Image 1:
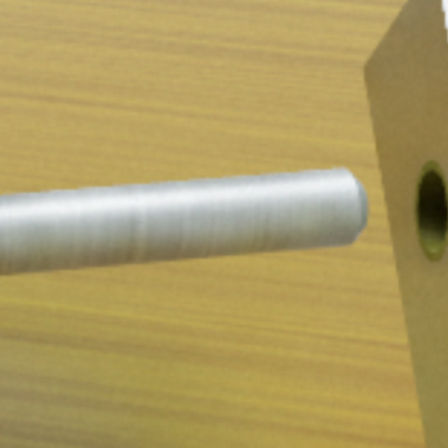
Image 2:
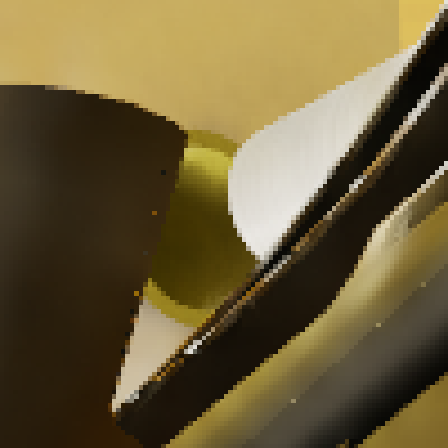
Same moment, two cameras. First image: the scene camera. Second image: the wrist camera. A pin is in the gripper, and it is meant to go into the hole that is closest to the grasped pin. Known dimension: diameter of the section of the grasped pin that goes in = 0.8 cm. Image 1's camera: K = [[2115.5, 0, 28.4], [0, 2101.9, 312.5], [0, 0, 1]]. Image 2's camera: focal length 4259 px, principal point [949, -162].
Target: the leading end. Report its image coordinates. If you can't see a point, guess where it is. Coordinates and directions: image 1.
[359, 206]
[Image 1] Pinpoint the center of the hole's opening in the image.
[432, 211]
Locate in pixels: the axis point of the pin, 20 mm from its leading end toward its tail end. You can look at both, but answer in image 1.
[172, 221]
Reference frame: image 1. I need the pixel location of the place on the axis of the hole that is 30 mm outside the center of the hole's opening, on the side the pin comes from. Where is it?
[148, 222]
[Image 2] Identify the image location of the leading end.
[282, 209]
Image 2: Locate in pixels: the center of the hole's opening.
[202, 228]
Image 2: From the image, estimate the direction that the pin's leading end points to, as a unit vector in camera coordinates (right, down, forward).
[-0.64, 0.34, 0.69]
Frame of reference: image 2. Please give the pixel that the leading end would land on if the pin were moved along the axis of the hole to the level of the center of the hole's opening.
[197, 242]
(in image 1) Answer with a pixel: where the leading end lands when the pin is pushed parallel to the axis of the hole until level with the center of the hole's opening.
[432, 203]
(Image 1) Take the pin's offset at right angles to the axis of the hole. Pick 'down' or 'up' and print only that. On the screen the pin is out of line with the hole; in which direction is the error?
up
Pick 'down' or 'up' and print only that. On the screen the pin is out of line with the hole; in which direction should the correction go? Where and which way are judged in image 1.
down
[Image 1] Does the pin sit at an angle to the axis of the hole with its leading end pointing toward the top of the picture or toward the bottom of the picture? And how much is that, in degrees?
2° up
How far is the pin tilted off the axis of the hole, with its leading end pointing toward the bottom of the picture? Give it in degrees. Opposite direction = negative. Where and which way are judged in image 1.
-2
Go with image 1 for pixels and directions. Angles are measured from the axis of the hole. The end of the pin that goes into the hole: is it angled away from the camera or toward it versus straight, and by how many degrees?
Away from the camera, 3°
